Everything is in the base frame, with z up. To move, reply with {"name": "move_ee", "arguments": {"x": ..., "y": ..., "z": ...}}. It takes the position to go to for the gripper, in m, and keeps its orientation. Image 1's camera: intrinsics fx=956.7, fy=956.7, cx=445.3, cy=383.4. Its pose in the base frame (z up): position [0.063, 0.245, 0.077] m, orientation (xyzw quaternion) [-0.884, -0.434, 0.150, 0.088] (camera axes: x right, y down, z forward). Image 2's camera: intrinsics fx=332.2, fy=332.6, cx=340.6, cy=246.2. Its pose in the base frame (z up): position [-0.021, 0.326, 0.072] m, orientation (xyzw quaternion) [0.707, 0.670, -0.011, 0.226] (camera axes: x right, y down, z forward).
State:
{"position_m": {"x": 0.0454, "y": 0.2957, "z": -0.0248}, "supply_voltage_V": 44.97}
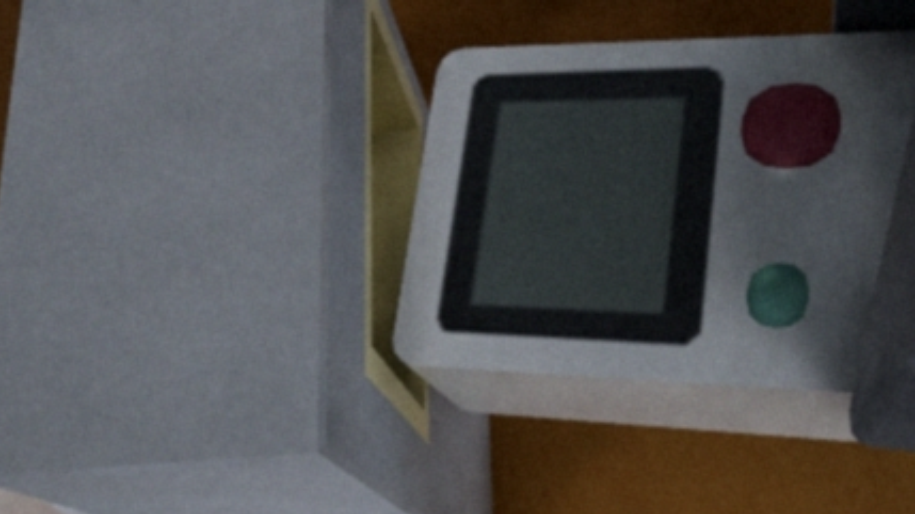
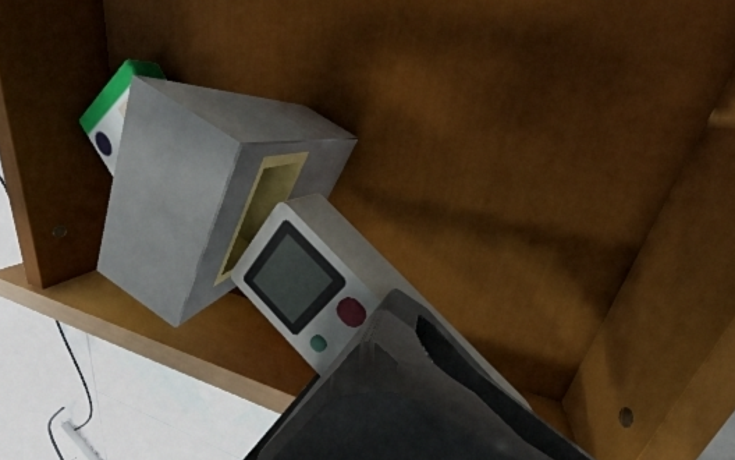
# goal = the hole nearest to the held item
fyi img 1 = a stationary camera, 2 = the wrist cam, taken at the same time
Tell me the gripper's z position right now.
-0.0248 m
